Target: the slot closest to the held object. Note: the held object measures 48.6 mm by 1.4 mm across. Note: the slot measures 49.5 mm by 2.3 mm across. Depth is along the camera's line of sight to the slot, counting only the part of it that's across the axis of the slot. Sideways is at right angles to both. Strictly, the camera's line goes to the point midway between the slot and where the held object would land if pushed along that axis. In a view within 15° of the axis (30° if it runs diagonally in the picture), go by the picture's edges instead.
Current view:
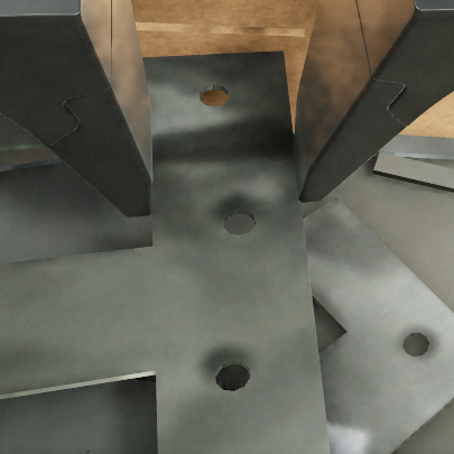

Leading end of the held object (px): (143, 59)
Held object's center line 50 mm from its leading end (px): (148, 303)
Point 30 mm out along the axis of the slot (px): (149, 159)
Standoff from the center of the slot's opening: 0.006 m
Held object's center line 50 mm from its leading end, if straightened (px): (110, 305)
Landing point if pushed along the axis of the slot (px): (146, 33)

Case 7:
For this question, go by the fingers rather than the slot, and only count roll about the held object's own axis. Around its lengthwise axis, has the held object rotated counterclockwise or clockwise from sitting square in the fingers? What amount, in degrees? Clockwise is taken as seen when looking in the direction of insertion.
Counterclockwise, 1°

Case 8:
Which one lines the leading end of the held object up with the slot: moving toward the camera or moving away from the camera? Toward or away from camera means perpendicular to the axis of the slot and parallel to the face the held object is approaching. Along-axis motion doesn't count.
Toward

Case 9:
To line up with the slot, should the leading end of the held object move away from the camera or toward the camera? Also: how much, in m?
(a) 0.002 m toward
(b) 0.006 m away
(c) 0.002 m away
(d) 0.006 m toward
a
